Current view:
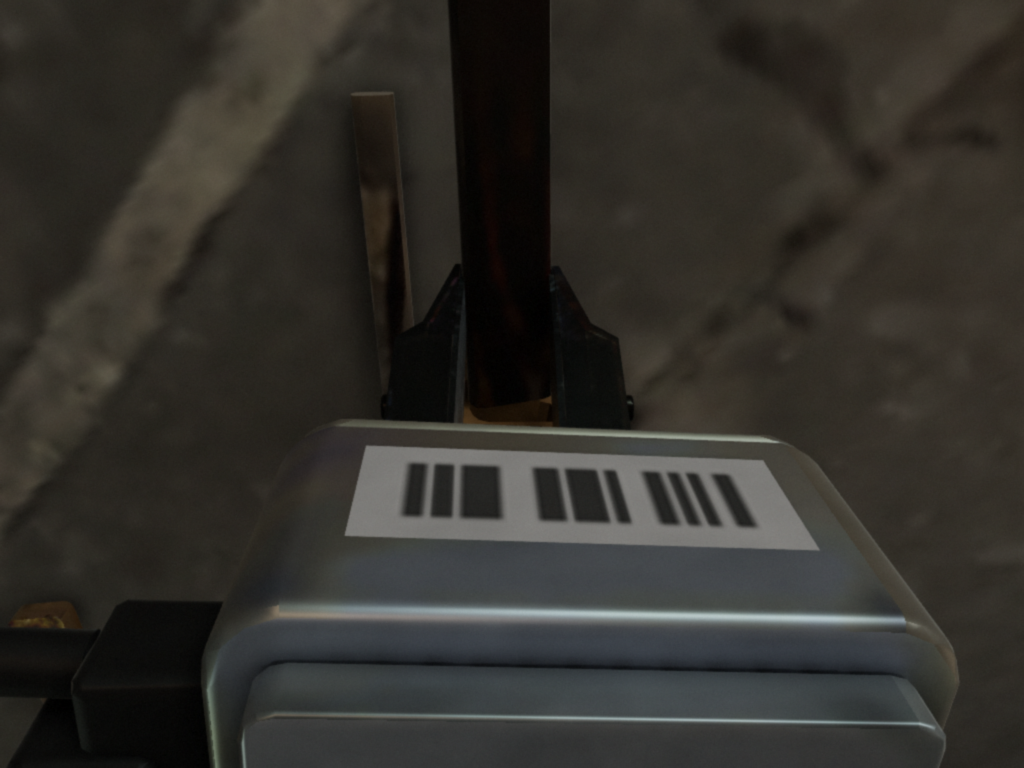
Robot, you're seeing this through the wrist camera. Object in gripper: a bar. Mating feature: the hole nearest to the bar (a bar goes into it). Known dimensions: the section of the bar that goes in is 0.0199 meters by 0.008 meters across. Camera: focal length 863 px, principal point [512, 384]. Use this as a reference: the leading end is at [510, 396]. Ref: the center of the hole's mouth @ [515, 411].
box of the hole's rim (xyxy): [469, 401, 560, 422]
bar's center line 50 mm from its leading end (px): [505, 188]
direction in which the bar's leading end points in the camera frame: [0.02, 0.88, 0.47]
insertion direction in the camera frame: [-0.15, 0.89, 0.43]
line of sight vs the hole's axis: 62°
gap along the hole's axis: 2.7 mm
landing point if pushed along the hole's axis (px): [508, 405]
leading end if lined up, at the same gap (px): [517, 401]
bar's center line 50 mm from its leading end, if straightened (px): [545, 188]
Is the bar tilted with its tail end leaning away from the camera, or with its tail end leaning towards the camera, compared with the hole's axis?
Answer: towards
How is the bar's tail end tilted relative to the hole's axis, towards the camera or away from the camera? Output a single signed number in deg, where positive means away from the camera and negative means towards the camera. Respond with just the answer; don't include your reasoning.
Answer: -3
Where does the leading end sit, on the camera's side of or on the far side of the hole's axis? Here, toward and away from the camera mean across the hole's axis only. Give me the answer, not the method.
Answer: far side
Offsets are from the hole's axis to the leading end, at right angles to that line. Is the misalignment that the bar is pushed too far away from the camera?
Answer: Yes
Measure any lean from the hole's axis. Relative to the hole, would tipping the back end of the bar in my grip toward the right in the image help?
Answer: Yes
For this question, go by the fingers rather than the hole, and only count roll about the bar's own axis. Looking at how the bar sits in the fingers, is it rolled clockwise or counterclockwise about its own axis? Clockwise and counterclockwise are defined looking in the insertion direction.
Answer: counterclockwise
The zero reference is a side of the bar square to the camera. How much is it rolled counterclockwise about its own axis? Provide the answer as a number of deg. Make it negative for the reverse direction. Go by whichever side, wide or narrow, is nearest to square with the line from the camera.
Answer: 16
